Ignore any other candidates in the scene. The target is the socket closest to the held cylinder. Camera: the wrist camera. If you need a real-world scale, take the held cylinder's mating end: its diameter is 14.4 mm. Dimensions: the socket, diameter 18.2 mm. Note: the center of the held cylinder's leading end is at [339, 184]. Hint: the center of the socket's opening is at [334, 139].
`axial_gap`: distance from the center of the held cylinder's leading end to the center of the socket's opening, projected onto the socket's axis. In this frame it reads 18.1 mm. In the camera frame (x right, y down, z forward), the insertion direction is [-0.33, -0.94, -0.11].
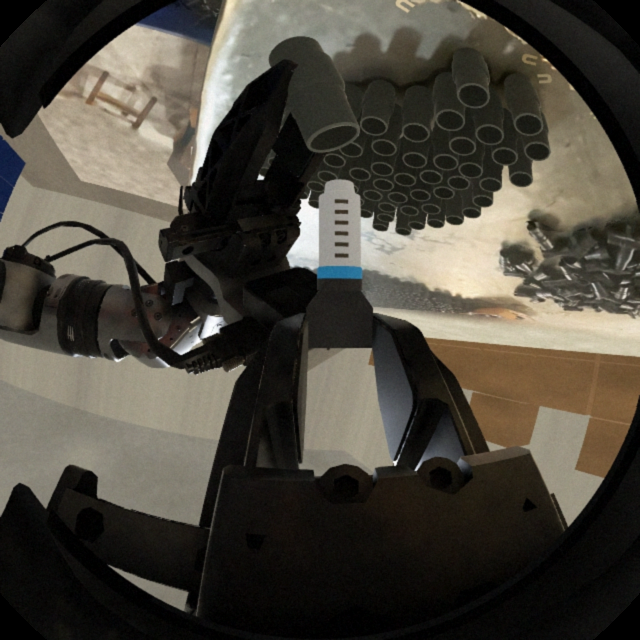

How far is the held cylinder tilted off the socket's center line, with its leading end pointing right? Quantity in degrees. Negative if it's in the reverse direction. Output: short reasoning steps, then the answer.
Leading end at [339, 184]
50 mm back along its center line: [339, 324]
If it were straight, that would be at [386, 317]
The difference has a component of 46.0 px left
At about 2.84 px/mm, that's 46.0 / 2.84 = 16.2 mm
Its tail end leans asin(16.2 / 50) = 19° that way, so its leading end points right
Final answer: 19
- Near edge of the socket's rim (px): [330, 128]
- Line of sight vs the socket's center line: 64°
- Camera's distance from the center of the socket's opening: 11.4 cm
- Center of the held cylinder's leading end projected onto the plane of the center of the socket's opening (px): [322, 142]
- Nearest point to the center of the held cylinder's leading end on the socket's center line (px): [351, 180]
